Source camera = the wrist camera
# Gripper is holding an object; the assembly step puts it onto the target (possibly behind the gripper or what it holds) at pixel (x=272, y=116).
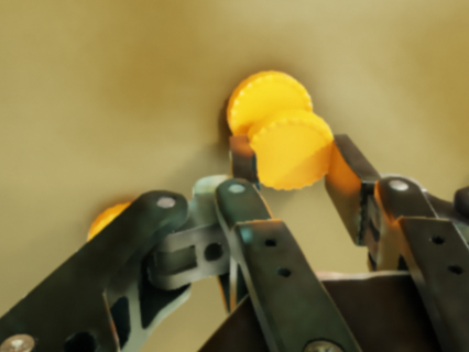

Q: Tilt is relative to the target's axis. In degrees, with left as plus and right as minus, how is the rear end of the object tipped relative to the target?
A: +8.7°
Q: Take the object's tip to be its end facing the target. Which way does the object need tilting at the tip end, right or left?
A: Left
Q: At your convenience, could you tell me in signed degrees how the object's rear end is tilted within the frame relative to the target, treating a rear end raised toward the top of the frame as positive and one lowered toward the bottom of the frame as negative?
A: -14.9°
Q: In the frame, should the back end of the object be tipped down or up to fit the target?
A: up
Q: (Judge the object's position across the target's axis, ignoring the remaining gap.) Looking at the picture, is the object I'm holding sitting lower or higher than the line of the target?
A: lower
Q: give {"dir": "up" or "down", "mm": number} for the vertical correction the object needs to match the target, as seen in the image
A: {"dir": "up", "mm": 8.0}
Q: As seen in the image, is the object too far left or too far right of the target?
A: Too far right
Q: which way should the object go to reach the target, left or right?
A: left
